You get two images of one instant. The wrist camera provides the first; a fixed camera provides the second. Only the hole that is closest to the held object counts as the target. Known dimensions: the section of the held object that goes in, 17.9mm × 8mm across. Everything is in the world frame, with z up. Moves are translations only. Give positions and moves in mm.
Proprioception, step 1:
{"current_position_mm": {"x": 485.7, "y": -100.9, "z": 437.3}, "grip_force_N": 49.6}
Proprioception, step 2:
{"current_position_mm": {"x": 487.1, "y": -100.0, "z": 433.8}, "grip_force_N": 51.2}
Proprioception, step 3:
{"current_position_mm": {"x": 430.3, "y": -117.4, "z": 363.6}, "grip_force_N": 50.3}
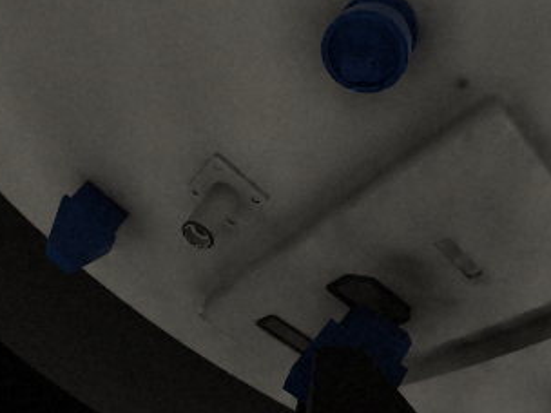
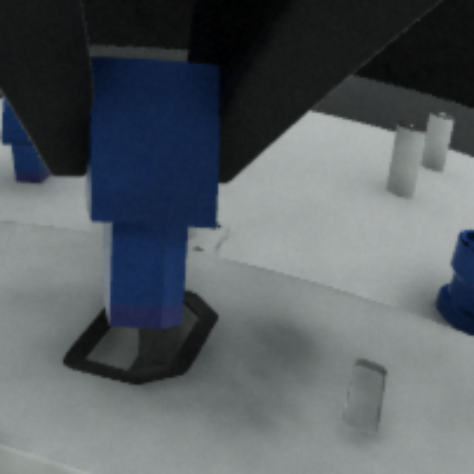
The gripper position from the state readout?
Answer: {"x": 430.3, "y": -117.4, "z": 363.6}
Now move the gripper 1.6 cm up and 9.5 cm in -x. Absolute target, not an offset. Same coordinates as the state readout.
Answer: {"x": 335.3, "y": -117.4, "z": 379.6}
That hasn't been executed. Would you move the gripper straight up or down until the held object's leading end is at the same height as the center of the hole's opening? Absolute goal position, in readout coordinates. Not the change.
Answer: {"x": 430.3, "y": -117.4, "z": 358.3}
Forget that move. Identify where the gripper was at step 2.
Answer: {"x": 487.1, "y": -100.0, "z": 433.8}
